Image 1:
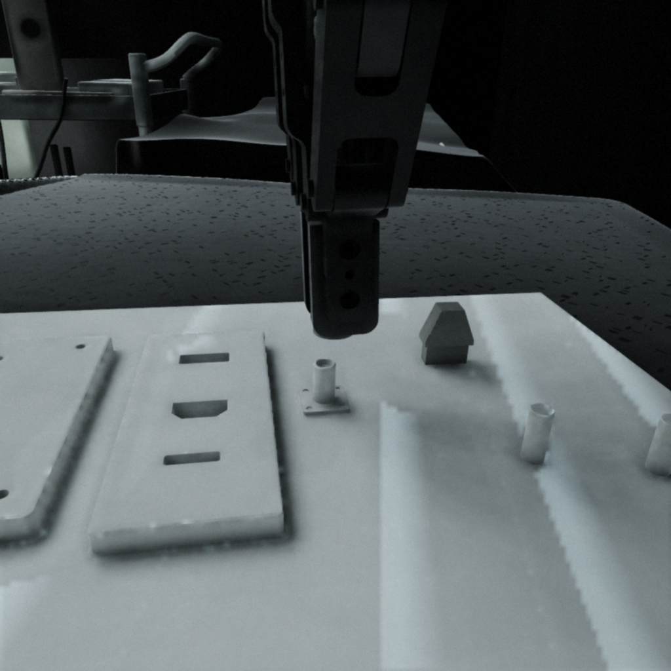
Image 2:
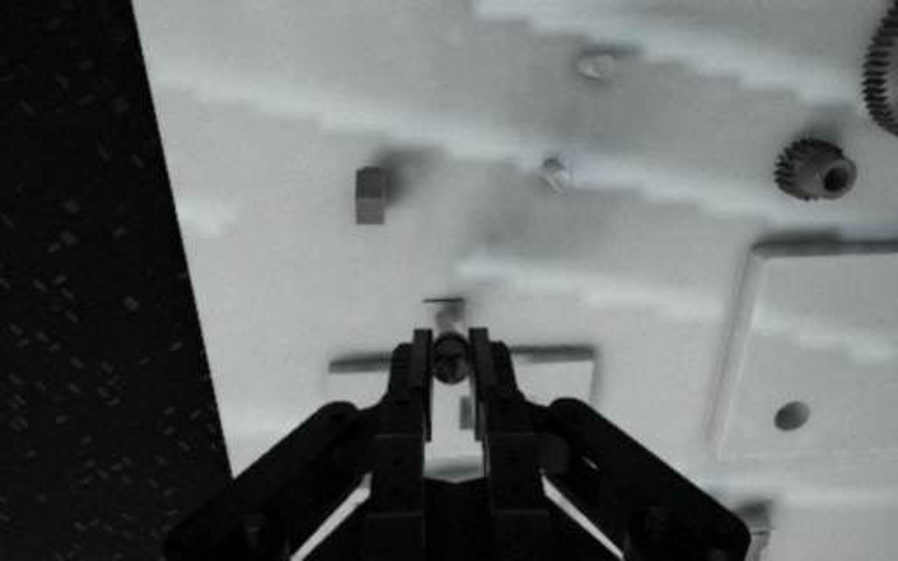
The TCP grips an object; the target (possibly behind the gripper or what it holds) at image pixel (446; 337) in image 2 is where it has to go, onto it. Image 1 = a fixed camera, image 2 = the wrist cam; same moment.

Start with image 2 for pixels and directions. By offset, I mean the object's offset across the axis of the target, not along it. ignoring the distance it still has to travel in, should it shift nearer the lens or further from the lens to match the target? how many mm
further from the lens, 3.0 mm
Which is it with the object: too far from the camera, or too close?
Too close to the camera, 3.0 mm.
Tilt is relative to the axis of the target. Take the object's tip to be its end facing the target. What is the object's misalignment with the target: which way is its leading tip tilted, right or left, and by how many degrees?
Right, 4.0 degrees
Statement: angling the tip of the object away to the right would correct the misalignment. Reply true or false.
false
